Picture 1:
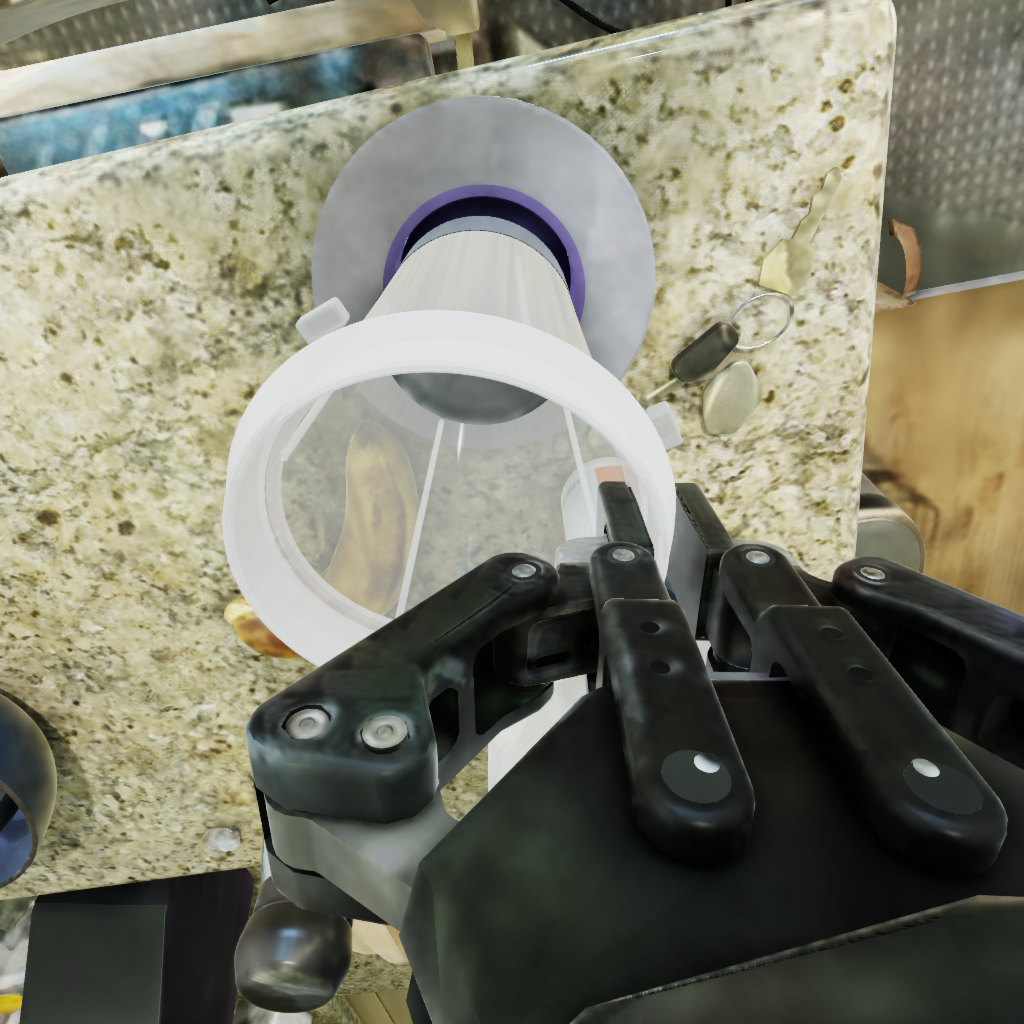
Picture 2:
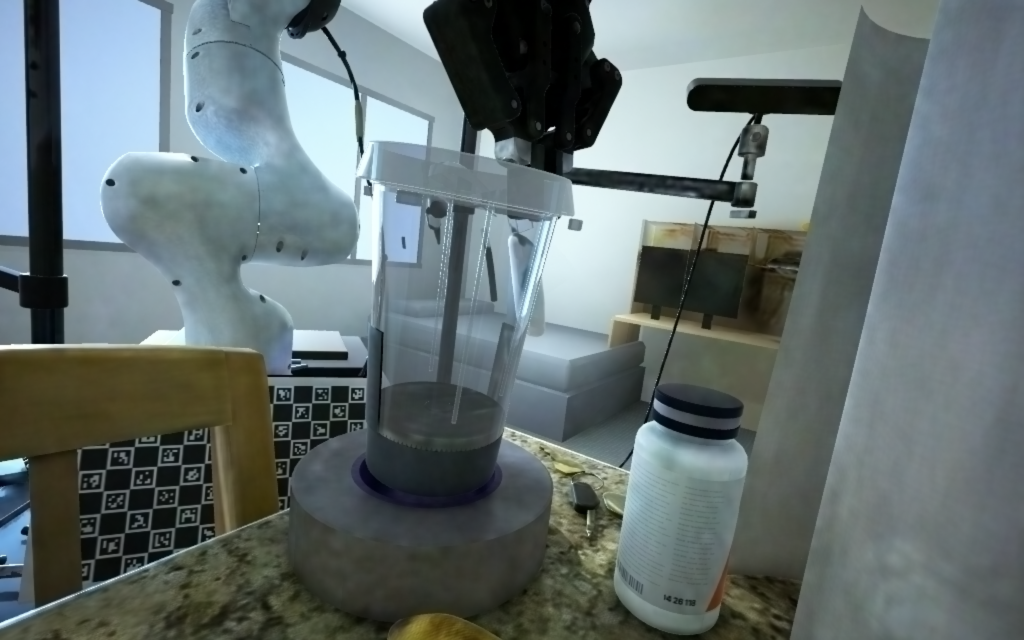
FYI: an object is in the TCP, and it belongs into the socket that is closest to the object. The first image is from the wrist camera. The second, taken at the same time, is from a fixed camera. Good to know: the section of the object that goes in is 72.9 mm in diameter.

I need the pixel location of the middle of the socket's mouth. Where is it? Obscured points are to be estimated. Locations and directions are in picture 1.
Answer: [484, 295]
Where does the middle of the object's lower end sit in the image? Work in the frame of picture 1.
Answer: [481, 306]
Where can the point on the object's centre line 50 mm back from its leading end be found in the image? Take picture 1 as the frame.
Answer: [475, 358]
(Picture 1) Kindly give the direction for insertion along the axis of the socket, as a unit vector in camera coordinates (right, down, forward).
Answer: [-0.01, -0.52, 0.85]
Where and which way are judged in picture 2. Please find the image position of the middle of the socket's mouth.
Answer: [428, 468]
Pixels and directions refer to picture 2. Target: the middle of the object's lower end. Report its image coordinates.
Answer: [431, 460]
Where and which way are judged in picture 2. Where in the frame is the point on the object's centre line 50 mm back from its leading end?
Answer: [443, 376]
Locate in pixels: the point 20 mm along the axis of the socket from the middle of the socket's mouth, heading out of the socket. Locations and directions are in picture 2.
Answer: [432, 434]
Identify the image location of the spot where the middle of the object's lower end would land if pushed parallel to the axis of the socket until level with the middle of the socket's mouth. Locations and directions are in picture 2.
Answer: [430, 471]
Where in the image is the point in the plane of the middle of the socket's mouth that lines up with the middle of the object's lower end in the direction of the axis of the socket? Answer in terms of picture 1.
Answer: [482, 302]
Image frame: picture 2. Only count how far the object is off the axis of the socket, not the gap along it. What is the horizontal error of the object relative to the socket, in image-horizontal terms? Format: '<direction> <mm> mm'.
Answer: right 1 mm
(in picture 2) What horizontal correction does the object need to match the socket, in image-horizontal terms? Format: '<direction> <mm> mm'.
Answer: left 1 mm
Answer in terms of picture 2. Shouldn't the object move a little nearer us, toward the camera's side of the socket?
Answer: No
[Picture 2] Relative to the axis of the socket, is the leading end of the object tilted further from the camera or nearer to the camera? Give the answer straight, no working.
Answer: Further
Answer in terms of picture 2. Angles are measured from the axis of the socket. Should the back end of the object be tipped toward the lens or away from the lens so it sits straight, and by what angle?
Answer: Away from the lens, 5.2°
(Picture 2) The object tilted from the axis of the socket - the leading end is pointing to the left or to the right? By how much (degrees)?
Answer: Left, 2.3°
